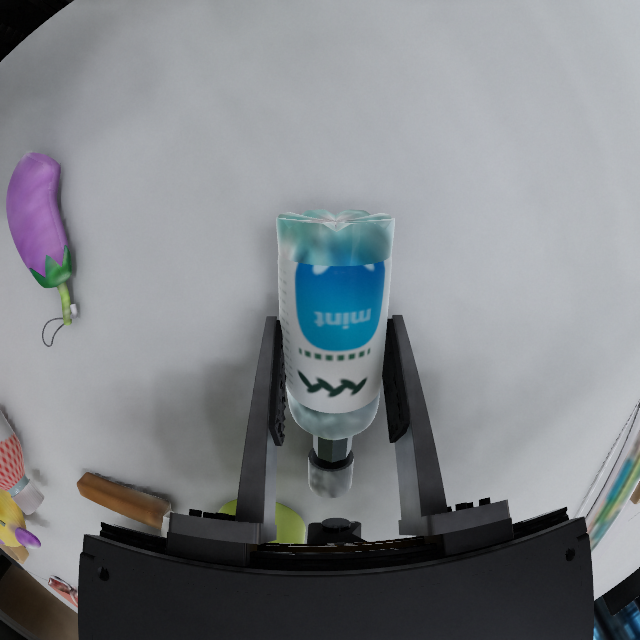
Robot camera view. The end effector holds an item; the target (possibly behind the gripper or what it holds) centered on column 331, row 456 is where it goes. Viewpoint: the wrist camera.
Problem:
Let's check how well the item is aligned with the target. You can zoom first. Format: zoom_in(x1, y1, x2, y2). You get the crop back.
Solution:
zoom_in(230, 330, 420, 520)
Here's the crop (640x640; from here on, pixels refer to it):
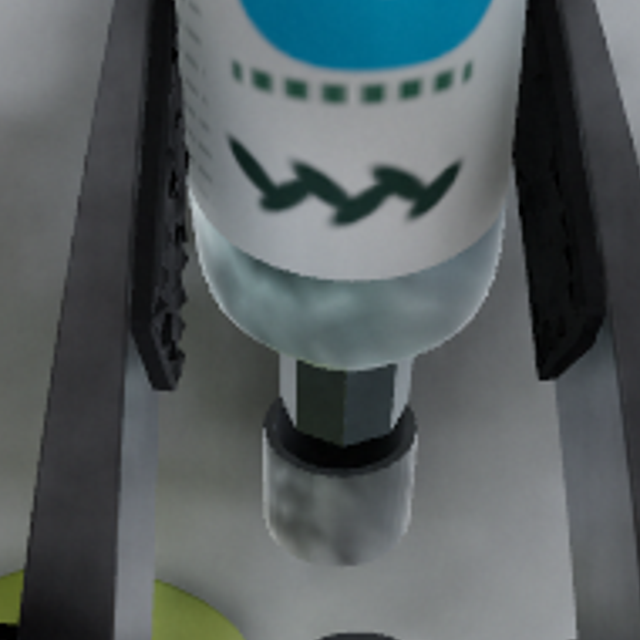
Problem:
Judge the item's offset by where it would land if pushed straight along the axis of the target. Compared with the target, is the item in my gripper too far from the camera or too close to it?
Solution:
It's too close to the camera.
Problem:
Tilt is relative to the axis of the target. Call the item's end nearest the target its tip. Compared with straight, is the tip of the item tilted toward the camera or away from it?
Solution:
The tip is tilted 9° away from the camera.
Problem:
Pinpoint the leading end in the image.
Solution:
(344, 398)
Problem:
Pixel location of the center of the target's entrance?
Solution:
(340, 424)
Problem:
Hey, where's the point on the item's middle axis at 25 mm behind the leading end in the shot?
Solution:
(347, 282)
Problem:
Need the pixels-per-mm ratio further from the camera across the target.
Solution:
4.1
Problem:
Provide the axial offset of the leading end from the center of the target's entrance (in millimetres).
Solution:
7
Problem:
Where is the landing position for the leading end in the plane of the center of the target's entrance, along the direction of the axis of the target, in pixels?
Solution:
(343, 432)
